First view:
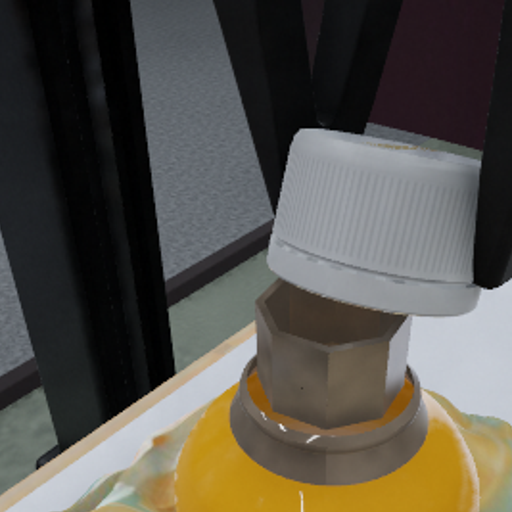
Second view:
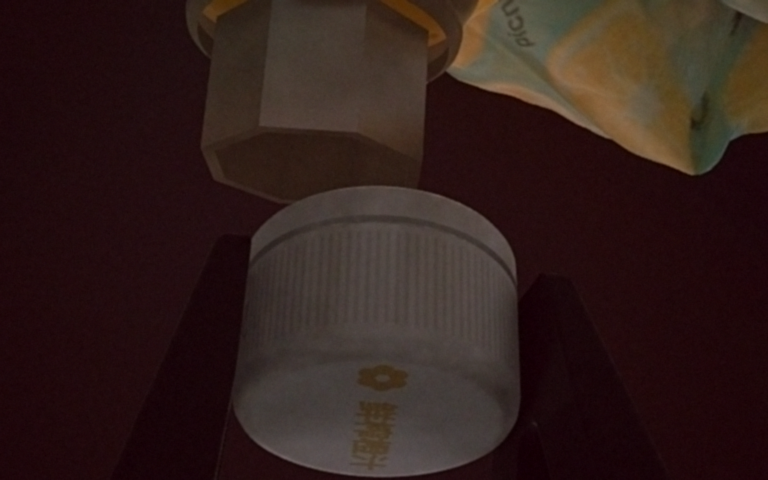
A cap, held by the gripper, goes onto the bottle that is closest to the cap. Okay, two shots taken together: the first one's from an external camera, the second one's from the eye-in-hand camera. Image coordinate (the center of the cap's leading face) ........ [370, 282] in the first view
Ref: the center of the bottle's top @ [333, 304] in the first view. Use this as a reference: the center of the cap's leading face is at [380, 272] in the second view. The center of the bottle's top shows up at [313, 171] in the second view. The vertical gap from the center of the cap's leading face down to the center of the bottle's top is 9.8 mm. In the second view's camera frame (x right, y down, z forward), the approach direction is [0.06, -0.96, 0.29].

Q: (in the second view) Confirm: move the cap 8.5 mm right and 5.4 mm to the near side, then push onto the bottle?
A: Not yet. That move goes the wrong way. Tilt the cap's back end 21° to the far side, pivoting on its leading end. Move the cap 8.5 mm left and 5.4 mm to the near side. Then guide it straight on.
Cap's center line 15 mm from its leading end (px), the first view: [394, 178]
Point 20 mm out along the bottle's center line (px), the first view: [338, 191]
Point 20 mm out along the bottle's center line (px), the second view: [298, 345]
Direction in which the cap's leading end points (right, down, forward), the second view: [0.02, -0.79, 0.61]
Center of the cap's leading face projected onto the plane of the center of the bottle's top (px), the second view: [385, 192]
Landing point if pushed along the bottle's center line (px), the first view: [366, 336]

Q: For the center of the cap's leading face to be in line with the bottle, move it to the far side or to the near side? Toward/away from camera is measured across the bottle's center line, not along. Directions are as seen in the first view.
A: Far side
